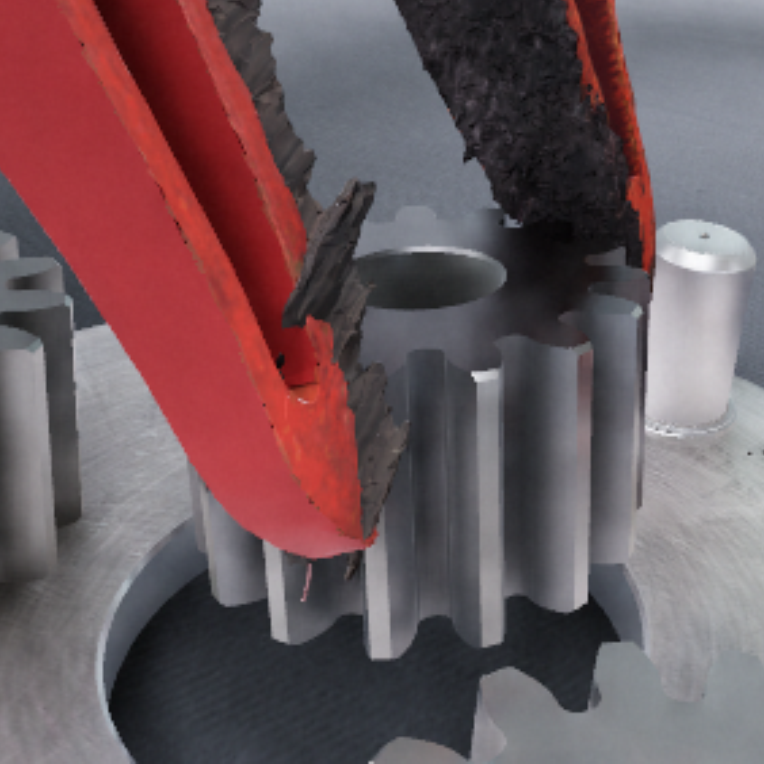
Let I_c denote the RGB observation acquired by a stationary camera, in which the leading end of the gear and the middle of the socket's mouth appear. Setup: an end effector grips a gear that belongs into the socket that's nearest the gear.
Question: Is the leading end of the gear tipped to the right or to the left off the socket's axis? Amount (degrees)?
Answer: Right, 6 degrees
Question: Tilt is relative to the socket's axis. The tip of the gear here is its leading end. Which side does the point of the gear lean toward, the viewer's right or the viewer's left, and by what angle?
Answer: The viewer's right, 6°
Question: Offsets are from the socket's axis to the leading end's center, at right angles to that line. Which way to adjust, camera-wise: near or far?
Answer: Near.
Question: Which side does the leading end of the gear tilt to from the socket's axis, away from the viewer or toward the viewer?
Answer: Toward
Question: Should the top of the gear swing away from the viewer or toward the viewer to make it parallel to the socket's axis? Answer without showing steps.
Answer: Toward
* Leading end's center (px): (428, 512)
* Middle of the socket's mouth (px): (390, 613)
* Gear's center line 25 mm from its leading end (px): (420, 278)
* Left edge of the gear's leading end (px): (203, 525)
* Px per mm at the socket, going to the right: 10.4
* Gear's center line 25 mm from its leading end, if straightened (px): (448, 287)
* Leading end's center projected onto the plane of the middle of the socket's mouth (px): (422, 583)
